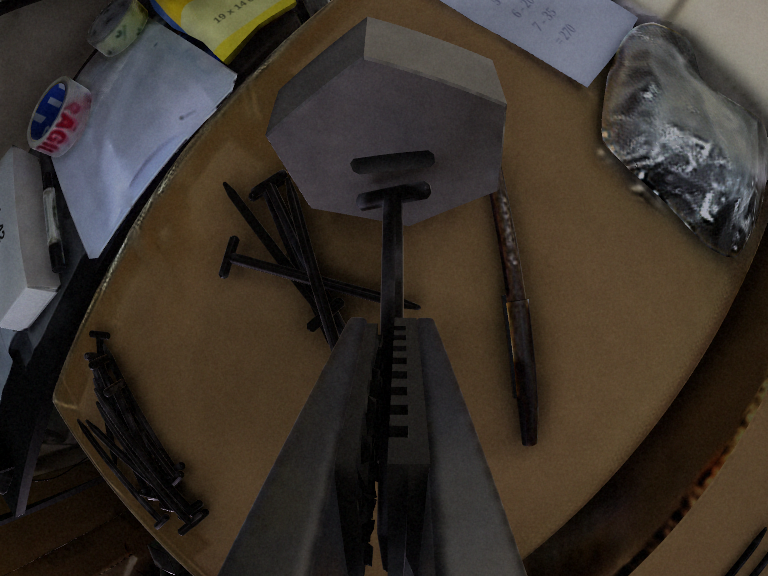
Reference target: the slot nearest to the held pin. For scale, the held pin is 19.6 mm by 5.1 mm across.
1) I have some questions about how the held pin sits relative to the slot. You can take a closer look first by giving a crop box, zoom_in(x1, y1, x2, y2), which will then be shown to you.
zoom_in(150, 70, 490, 410)
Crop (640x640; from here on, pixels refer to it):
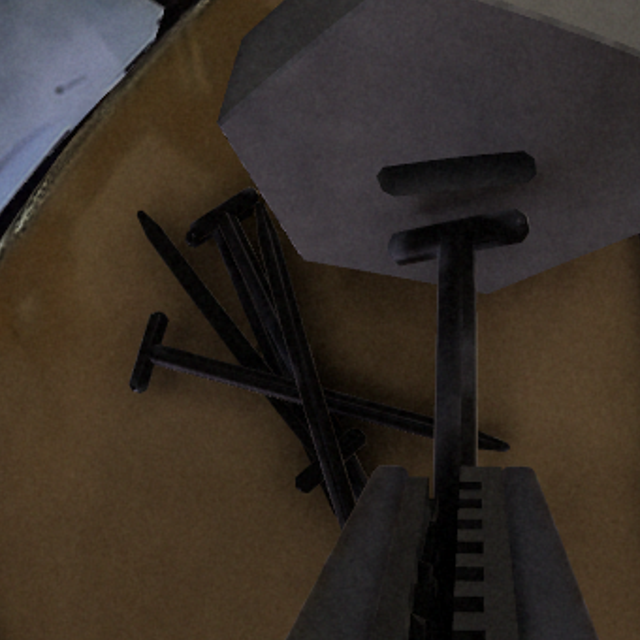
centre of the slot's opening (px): (456, 174)
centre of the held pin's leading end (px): (457, 223)
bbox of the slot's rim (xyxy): [376, 151, 536, 195]
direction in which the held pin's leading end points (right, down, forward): [0.02, -0.94, 0.35]
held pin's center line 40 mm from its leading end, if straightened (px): (457, 516)
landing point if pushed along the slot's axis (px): (457, 196)
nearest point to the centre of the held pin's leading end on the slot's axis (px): (456, 201)
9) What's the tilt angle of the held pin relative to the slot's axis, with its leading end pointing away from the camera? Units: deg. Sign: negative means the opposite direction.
-2
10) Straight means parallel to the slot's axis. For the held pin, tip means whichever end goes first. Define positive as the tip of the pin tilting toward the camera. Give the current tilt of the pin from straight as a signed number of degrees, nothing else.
2
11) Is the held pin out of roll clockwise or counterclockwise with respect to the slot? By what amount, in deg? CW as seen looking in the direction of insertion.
counterclockwise, 11°
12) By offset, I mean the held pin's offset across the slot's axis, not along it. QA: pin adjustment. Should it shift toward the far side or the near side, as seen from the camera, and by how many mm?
Near side, 4.7 mm
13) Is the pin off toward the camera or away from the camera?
away from the camera
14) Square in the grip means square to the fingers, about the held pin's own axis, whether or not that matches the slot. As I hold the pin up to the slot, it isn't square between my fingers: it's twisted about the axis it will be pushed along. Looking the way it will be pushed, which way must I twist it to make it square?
Clockwise
